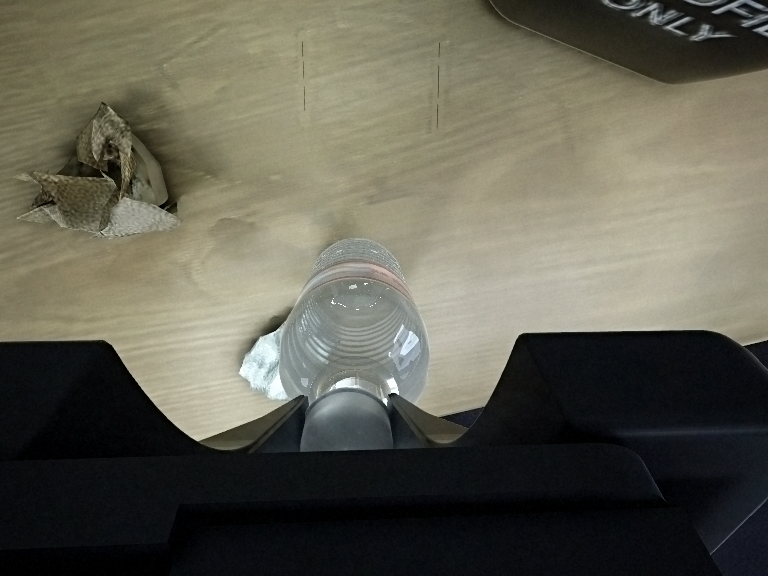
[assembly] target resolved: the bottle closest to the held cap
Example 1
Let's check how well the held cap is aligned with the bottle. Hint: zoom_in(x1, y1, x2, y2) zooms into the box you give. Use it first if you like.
zoom_in(240, 310, 400, 470)
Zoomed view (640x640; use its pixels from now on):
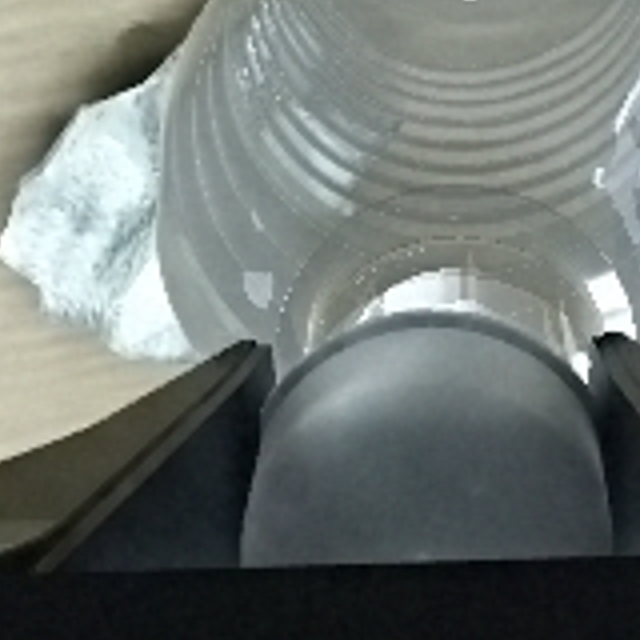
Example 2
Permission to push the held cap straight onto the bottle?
Not yet. Tilt the held cap's rear end 5.0° farther from the camera, pivoting on its leading end. Shift the held cap 2.5 mm closer to the camera. Then guide it straight on.
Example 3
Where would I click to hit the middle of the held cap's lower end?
(431, 485)
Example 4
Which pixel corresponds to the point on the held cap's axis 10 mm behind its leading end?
(428, 552)
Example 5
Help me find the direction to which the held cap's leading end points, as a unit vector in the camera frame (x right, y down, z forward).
[-0.06, -0.16, 0.99]
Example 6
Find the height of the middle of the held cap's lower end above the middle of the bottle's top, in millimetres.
4.7
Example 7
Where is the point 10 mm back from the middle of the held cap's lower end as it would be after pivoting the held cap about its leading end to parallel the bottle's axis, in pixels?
(427, 563)
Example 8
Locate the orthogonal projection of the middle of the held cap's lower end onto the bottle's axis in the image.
(454, 457)
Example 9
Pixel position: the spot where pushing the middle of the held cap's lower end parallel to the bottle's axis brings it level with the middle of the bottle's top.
(432, 453)
